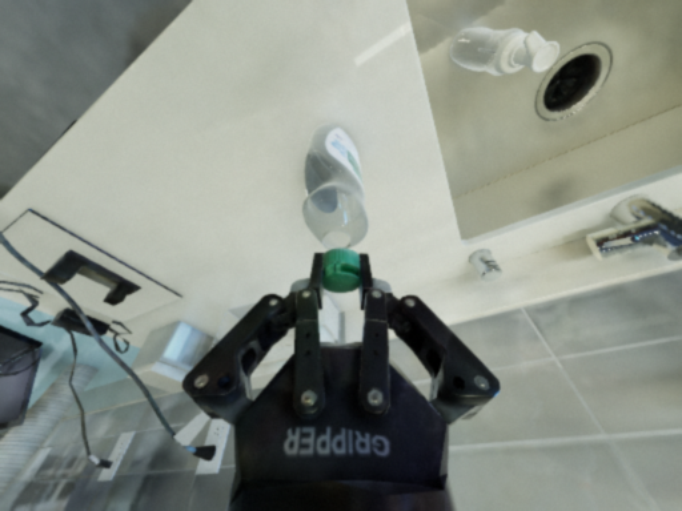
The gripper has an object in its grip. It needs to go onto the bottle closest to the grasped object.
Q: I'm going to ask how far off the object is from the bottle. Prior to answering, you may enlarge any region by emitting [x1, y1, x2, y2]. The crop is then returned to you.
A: [260, 180, 400, 320]
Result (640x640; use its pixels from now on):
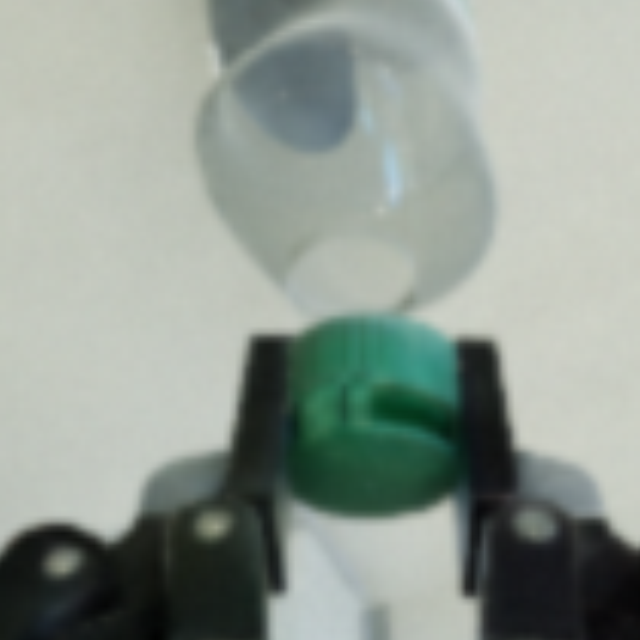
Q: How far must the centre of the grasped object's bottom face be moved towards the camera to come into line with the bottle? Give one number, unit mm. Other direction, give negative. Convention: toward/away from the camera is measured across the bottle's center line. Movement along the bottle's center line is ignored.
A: -2.1
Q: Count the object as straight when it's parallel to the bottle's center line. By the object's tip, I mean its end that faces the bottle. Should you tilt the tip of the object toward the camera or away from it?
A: away
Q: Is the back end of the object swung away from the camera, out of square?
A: Yes
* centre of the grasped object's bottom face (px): (371, 366)
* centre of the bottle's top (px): (351, 272)
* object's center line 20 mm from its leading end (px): (370, 475)
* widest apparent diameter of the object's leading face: 182 px
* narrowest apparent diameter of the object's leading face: 102 px
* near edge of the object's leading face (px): (370, 312)
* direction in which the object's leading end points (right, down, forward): [0.00, -0.82, 0.57]
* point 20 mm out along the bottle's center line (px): (351, 349)
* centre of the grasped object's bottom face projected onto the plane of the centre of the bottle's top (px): (368, 263)
